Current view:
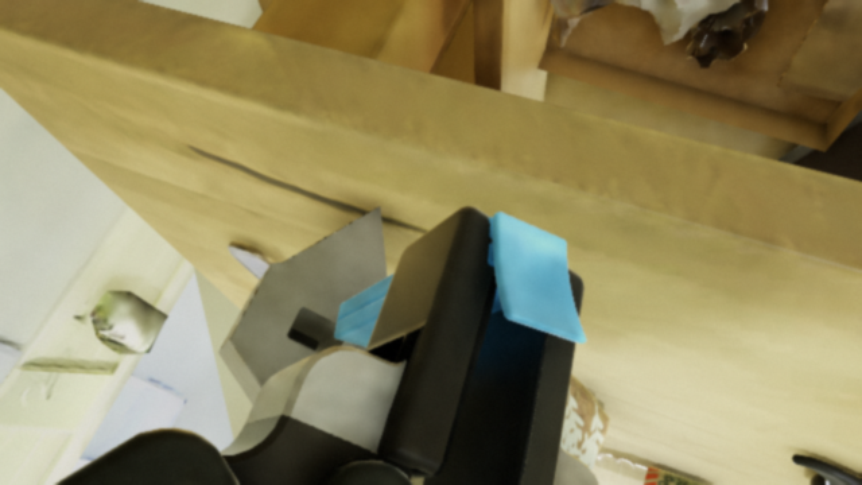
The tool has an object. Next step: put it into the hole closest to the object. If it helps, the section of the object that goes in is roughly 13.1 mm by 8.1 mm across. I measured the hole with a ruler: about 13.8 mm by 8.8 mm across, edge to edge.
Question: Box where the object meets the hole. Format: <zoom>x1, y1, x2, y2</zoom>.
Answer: <zoom>270, 260, 430, 420</zoom>
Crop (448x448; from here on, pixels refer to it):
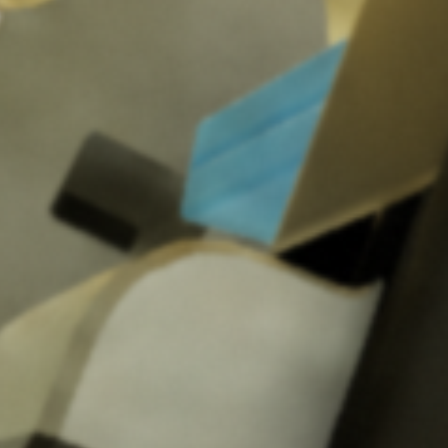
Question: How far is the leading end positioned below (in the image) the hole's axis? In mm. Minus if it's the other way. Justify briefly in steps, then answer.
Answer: Leading end at (261, 191), hole at (137, 204)
Gap along the axis ≈ 24.6 mm
Pushed straight in, it lands at (185, 222)
Its miss has a component of 15.7 px toward the bottom of the picture
Scale that way ≈ 10.99 px/mm
Offset = 15.7 / 10.99 = 1.4 mm
=> 1.4
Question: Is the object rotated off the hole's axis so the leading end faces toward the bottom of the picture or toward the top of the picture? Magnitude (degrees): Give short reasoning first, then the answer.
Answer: Leading end at (261, 191)
10 mm back along its center line: (320, 164)
If it were straight, that would be at (301, 176)
The difference has a component of 12.8 px toward the top of the picture
At about 13.6 px/mm, that's 12.8 / 13.6 = 0.9 mm
Its rear end leans asin(0.9 / 10) = 5° that way, so its leading end points toward the bottom of the picture
=> down, 5°
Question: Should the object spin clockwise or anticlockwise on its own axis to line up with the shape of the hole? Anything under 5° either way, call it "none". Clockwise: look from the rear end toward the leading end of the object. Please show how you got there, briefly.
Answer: Across its leading end, its midline runs from (252, 241) to (270, 143)
Matched to the hole, that would run from (243, 237) to (280, 147)
So it's rolled about 12° anticlockwise
=> clockwise
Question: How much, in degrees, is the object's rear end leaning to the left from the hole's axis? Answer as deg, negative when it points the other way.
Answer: -9
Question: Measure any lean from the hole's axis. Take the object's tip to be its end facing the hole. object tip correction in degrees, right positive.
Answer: 9
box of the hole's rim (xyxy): [46, 127, 223, 280]
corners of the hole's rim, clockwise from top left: (91, 127), (223, 194), (183, 280), (46, 214)
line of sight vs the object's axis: 28°
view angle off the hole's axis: 14°
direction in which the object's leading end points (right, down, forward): [-0.52, 0.32, 0.79]
